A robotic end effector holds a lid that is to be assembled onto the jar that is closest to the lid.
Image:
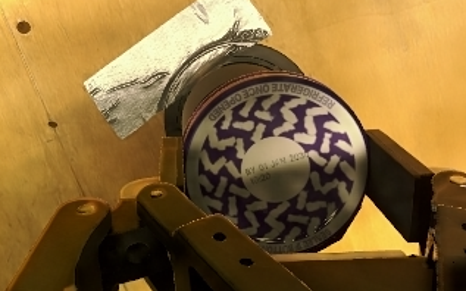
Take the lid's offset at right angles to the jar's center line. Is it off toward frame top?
Yes
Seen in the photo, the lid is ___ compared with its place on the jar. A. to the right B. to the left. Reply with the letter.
B
